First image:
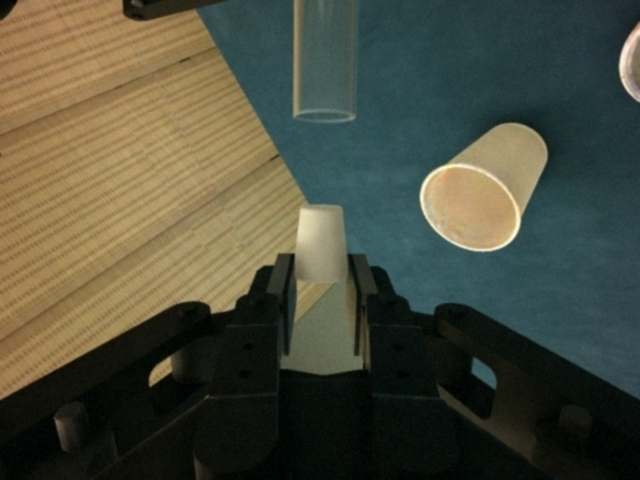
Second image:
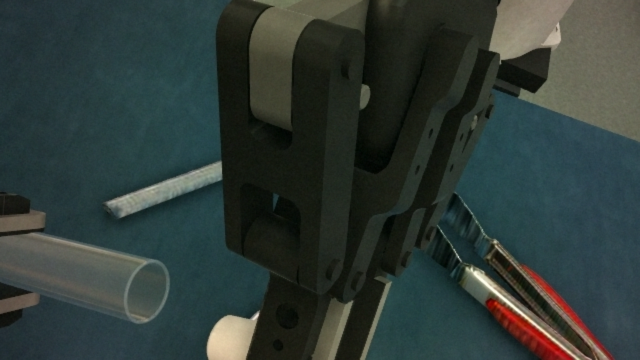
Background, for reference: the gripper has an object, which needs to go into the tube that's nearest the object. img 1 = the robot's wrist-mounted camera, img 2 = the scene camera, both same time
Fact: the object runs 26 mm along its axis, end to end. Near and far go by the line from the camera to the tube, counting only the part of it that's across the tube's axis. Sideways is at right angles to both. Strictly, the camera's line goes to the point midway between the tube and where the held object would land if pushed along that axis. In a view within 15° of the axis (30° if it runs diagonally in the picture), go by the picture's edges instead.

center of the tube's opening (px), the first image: (324, 118)
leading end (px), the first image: (321, 206)
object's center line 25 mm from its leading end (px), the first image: (320, 272)
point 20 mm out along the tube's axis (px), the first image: (323, 178)
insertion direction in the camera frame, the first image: [0.01, -0.99, -0.12]
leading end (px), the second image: (220, 338)
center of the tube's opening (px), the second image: (149, 292)
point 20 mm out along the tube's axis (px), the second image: (198, 305)
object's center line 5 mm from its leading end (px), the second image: (234, 343)
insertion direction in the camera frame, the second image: [-0.89, -0.13, 0.44]
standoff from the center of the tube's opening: 29.8 mm
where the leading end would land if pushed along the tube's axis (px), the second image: (145, 316)
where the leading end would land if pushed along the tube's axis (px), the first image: (322, 122)
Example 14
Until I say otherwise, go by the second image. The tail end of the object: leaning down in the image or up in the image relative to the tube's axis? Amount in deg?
down, 4.1 deg
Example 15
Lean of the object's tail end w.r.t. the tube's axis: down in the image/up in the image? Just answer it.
down
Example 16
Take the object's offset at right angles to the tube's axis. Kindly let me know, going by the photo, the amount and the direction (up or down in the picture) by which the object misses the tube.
Down, 7.8 mm
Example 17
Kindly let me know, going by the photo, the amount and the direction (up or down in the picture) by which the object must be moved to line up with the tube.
Up, 7.8 mm
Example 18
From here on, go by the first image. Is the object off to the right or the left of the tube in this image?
The left
